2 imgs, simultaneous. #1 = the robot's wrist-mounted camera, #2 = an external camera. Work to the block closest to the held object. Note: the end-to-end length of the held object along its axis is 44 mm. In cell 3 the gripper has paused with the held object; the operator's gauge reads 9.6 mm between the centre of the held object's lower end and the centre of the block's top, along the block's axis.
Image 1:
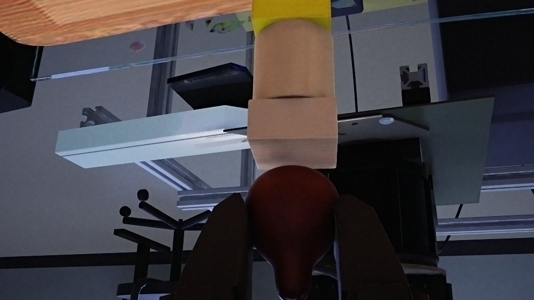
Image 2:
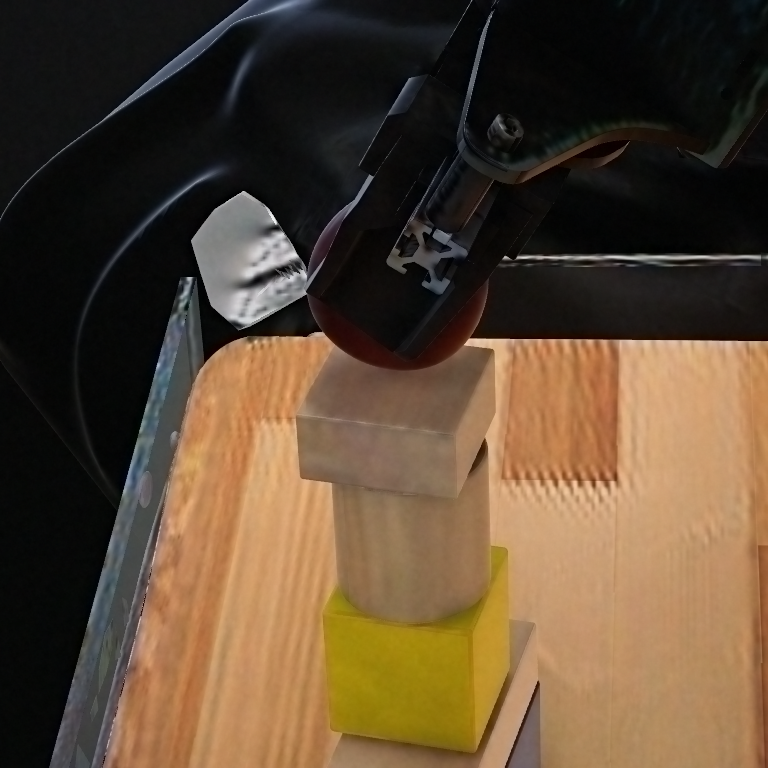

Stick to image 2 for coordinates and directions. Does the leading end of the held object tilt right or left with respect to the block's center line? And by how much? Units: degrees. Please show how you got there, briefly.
Leading end at (378, 330)
10 mm back along its center line: (394, 289)
If it were straight, that would be at (376, 283)
The difference has a component of 18.4 px right
At about 5.59 px/mm, that's 18.4 / 5.59 = 3.3 mm
Its tail end leans asin(3.3 / 10) = 19° that way, so its leading end points left
Answer: left, 19 degrees
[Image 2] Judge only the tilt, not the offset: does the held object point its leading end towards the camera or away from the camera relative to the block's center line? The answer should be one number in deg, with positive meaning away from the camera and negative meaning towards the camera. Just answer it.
+8
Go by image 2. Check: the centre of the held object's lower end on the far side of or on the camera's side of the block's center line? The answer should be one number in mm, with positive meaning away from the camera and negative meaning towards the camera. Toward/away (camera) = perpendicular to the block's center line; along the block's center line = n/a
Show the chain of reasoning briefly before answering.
Image 2: leading end at (378, 330), block at (396, 379)
Image 1: leading end at (292, 184), block at (294, 155)
Let g be the gap along the axis, d the offset away from image 2's camera, and s the offset to the right in image 2
s ≈ -2.9 mm
In image 2 it looks 9.1 mm out along the axis: 0.84 g + 0.55 d = 9.1
In image 1 it looks -0.7 mm across the axis (right is positive): -0.93 d - 0.35 s = -0.7
Solving: g = 9.6 mm, d = 1.8 mm
Answer: +1.8
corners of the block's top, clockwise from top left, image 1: (245, 139), (338, 137), (336, 169), (257, 170)
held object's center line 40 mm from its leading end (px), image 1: (293, 291)
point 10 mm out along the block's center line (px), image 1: (294, 182)
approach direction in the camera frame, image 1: [0.02, -0.93, 0.37]
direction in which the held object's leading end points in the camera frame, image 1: [0.03, -0.74, 0.67]
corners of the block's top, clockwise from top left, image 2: (341, 327), (496, 346), (455, 434), (293, 413)
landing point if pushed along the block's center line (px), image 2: (380, 374)
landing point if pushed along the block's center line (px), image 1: (292, 158)
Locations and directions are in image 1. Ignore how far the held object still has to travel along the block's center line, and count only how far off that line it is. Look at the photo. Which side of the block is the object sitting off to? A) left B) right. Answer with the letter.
A
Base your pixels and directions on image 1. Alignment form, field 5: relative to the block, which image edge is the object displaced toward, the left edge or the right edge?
Left edge
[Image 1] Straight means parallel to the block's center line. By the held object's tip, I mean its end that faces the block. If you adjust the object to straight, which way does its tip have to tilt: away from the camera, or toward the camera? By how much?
Toward the camera, 21 degrees
